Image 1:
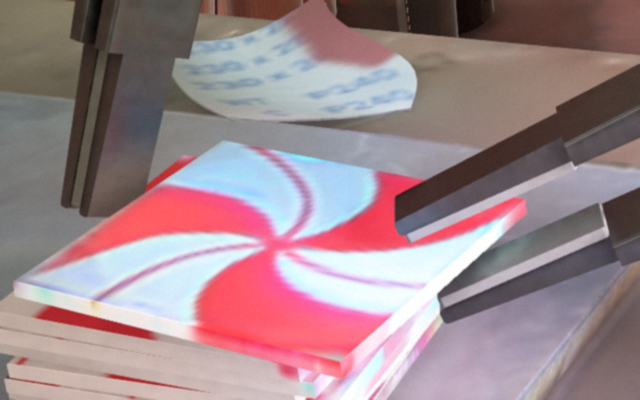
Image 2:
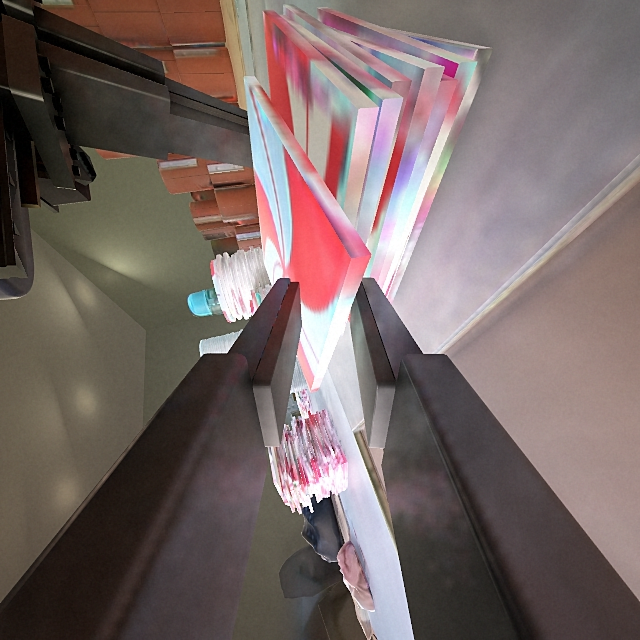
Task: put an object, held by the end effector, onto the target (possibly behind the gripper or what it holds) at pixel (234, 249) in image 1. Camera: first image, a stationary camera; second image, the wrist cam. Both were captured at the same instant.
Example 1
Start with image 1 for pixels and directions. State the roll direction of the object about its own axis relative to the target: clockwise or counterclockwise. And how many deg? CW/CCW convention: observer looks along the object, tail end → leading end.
1 degree clockwise
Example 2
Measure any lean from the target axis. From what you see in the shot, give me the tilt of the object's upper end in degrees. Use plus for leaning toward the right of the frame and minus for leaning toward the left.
4°
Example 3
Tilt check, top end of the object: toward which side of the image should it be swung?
Left
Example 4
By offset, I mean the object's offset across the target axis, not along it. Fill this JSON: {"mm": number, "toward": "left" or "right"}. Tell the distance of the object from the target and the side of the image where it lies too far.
{"mm": 11.1, "toward": "right"}
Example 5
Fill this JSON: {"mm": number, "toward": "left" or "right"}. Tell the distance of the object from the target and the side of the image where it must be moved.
{"mm": 11.1, "toward": "left"}
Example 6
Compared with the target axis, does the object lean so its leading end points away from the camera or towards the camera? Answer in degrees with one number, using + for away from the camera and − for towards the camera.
-1
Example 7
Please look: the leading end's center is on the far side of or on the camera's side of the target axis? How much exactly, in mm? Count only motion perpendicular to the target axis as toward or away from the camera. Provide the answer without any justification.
25.7 mm to the camera's side
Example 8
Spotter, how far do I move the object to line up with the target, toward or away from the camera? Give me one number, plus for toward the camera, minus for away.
-25.7 mm
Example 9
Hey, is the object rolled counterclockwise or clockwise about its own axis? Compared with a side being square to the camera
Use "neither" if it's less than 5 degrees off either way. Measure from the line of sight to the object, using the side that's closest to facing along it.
clockwise
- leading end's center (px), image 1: (276, 254)
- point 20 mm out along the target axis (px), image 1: (224, 186)
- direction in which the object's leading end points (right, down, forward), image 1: [0.06, 0.90, 0.43]
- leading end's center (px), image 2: (291, 260)
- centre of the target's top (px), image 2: (297, 199)
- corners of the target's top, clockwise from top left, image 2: (260, 7), (359, 106), (324, 337), (280, 223)
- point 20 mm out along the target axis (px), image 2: (255, 205)
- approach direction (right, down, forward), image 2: [0.95, -0.24, 0.21]
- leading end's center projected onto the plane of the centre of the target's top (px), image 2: (312, 256)
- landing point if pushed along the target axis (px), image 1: (281, 286)
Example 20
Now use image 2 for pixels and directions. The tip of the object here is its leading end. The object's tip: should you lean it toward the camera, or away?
toward
